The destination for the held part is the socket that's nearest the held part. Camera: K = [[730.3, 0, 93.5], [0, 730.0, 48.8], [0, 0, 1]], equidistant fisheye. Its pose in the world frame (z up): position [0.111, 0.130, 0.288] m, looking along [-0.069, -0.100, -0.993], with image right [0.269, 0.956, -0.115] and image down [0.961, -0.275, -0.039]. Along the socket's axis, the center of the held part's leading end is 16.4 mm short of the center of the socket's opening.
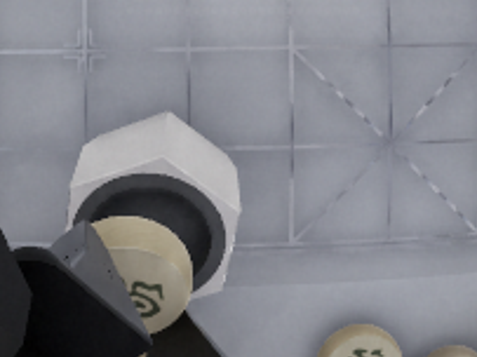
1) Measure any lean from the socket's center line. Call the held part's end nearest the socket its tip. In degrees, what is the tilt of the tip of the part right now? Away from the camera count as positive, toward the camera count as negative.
-5.7°
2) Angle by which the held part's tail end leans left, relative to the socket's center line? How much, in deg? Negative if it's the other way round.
-2.0
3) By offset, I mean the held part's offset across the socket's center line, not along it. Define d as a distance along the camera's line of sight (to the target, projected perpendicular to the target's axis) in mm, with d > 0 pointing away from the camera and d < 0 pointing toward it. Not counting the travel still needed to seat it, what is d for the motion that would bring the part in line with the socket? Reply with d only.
2.3
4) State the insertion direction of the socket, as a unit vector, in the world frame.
[-0.32, 0.11, -0.94]
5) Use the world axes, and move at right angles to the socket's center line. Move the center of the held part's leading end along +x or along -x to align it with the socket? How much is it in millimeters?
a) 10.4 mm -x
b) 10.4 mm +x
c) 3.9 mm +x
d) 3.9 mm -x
c
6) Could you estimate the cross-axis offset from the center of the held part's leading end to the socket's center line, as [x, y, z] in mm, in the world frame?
[3.9, 3.8, -0.9]
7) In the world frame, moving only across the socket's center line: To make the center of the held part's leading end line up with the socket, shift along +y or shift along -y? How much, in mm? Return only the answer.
3.8 mm +y
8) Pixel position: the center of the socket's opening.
(148, 241)
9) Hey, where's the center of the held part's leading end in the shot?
(127, 263)
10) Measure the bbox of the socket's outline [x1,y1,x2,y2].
[86, 187, 210, 291]
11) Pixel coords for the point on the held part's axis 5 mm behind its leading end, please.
(126, 274)
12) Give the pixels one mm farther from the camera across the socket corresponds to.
2.7
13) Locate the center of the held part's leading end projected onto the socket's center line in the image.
(144, 272)
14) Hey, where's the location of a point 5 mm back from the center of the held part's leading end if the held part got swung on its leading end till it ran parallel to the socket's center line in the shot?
(126, 273)
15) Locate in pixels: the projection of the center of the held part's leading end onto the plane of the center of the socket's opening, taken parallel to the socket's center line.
(132, 233)
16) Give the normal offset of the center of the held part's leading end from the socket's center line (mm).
5.5
